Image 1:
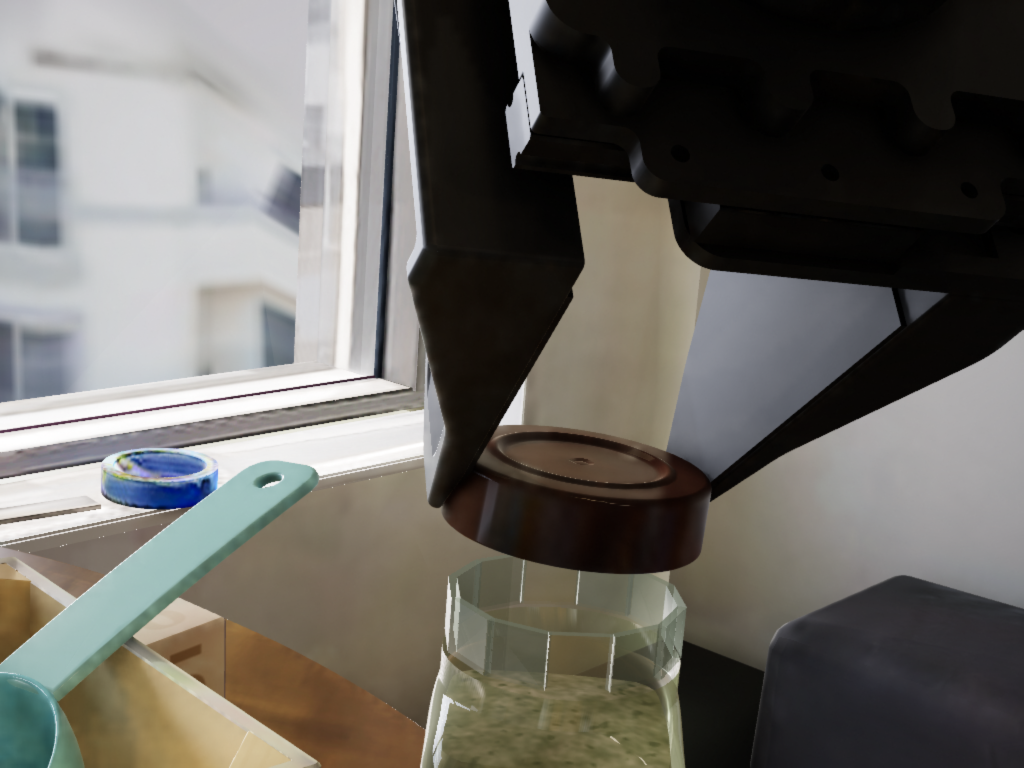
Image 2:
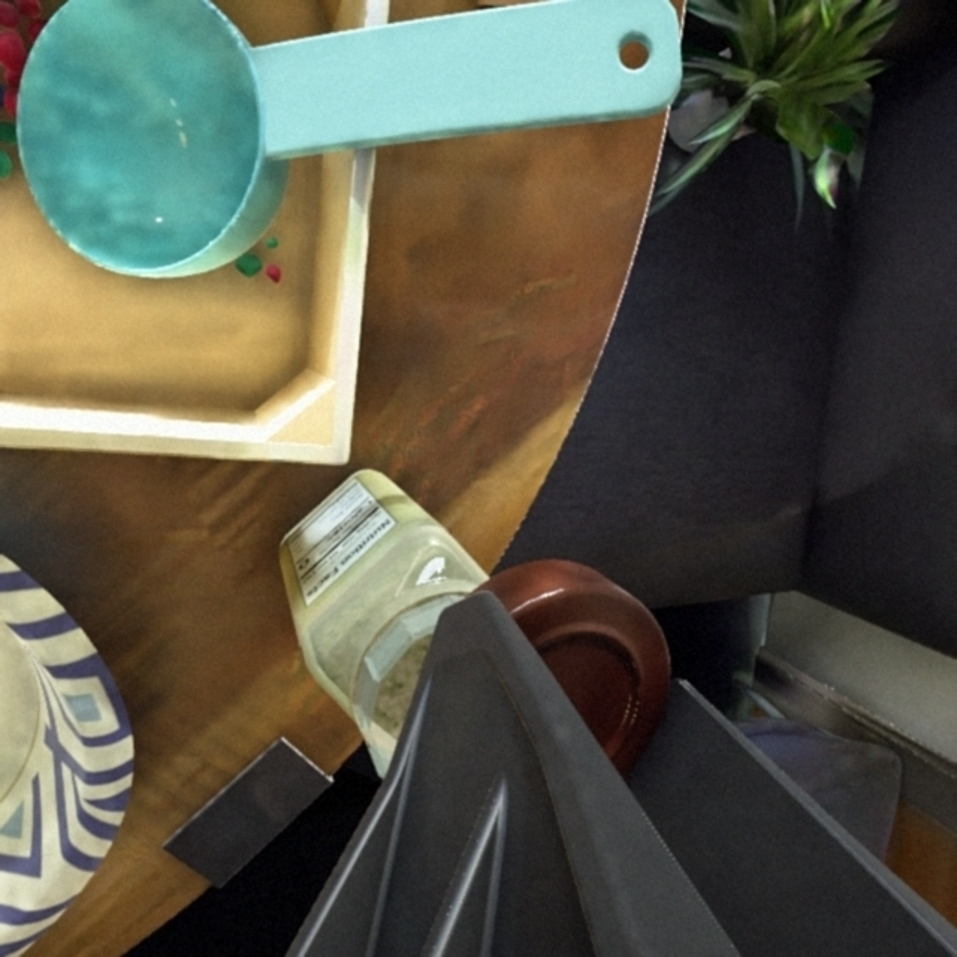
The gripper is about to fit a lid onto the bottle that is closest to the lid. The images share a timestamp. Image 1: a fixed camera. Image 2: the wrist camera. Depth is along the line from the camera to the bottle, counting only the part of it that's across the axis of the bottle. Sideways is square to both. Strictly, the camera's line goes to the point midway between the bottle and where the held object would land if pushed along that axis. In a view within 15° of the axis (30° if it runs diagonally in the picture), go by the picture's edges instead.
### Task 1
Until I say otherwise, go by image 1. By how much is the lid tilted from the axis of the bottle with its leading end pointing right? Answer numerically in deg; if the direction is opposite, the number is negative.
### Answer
-3.8
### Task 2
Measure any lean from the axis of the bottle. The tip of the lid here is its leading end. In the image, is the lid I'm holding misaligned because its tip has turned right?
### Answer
No
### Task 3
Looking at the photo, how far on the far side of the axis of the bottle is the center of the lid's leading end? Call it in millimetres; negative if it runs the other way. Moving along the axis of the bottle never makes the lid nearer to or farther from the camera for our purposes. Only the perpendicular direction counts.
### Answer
13.6
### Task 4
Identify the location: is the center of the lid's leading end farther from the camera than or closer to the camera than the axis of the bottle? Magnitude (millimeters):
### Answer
13.6 mm farther
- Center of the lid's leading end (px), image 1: [570, 527]
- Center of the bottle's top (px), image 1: [566, 591]
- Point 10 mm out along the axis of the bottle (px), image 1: [571, 532]
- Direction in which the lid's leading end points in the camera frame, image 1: [-0.14, 0.97, 0.21]
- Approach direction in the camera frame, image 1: [-0.08, 0.97, 0.21]
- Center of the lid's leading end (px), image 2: [531, 675]
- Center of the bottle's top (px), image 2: [464, 708]
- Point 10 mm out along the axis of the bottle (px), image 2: [483, 738]
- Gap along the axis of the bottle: 6.6 mm
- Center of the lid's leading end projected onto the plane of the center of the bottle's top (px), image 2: [517, 658]
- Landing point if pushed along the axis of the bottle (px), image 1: [567, 563]
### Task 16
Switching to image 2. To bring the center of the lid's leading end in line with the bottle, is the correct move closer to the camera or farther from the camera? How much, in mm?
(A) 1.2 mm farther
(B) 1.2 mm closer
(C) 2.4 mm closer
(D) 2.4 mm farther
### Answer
A
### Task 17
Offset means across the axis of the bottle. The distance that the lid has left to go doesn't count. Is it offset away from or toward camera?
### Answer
Toward
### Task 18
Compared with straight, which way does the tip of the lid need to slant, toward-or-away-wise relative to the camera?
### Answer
Away from the camera
